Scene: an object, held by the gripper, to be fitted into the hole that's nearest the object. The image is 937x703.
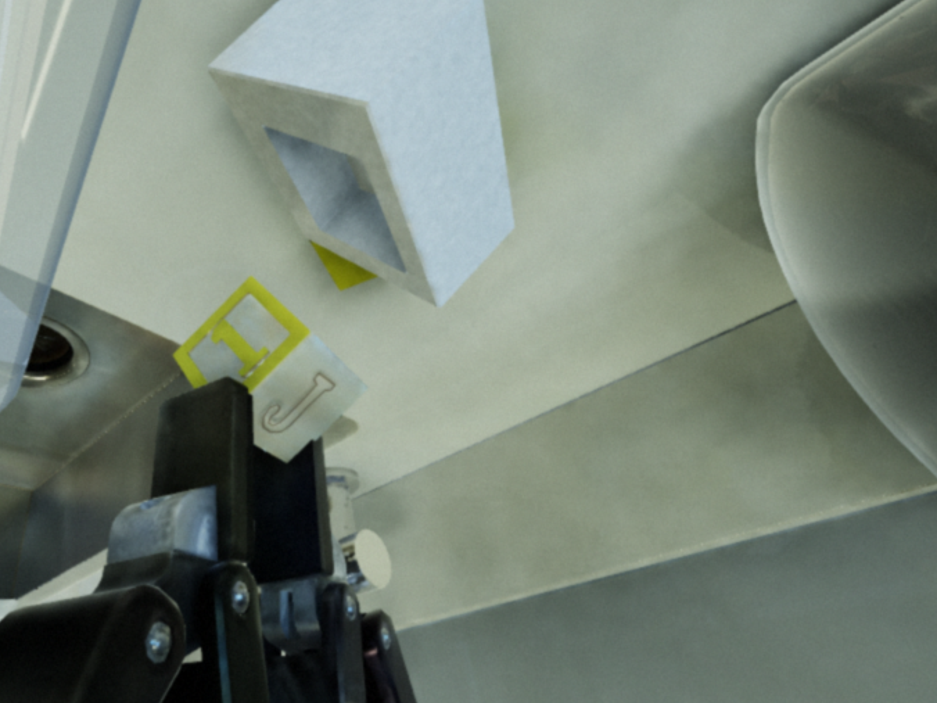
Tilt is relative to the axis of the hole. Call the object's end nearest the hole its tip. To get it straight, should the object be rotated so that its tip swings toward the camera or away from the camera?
Away from the camera
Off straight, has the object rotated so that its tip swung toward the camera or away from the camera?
Toward the camera
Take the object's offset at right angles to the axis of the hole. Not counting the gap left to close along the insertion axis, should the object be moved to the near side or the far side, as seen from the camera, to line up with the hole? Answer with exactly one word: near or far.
near
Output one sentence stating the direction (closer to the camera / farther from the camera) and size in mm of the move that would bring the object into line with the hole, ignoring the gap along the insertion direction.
Move it 10 mm closer to the camera.
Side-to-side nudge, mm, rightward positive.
-18 mm
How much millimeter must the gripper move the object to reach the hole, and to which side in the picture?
18 mm to the left
